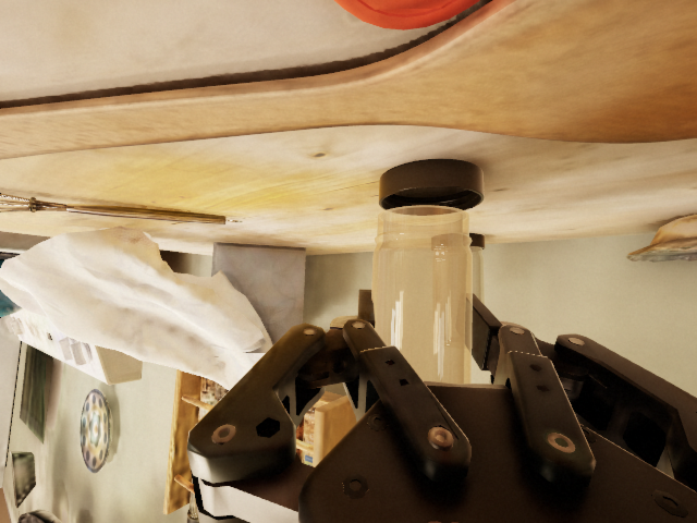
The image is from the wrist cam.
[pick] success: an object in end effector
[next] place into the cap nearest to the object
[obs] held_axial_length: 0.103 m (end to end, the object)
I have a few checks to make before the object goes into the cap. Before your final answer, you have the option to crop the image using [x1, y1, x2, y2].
[280, 110, 550, 380]
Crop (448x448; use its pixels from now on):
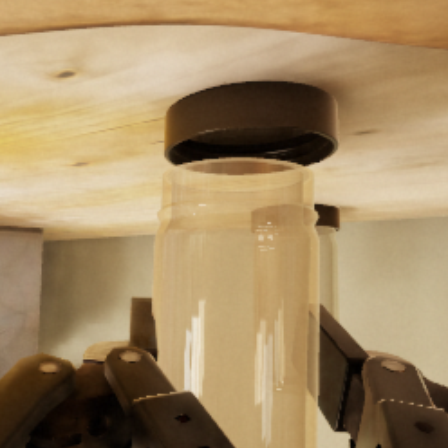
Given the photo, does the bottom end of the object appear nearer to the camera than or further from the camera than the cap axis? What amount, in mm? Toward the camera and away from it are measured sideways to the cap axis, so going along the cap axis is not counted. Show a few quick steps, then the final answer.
Leading end at (235, 178), cap at (247, 154)
Gap along the axis ≈ 5.9 mm
Pushed straight in, it lands at (235, 159)
Its miss has a component of 4.1 px further from the camera
Scale that way ≈ 0.92 px/mm
Offset = 4.1 / 0.92 = 4.5 mm
So: further, 4.5 mm
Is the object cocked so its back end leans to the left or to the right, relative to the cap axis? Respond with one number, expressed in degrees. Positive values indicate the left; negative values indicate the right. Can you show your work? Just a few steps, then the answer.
Leading end at (235, 178)
50 mm back along its center line: (231, 344)
If it were straight, that would be at (235, 344)
The difference has a component of 4.3 px to the left
At about 3.48 px/mm, that's 4.3 / 3.48 = 1.2 mm
Its back end leans asin(1.2 / 50) = 1° that way, so its leading end points to the right
So: 1
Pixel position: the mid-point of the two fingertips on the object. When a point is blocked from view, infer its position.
(220, 325)
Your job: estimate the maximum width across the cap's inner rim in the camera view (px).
165 px
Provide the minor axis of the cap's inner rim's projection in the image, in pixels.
46 px
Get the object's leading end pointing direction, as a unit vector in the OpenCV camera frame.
[0.05, -0.99, 0.09]
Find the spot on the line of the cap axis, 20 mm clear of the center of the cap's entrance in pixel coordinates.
(247, 221)
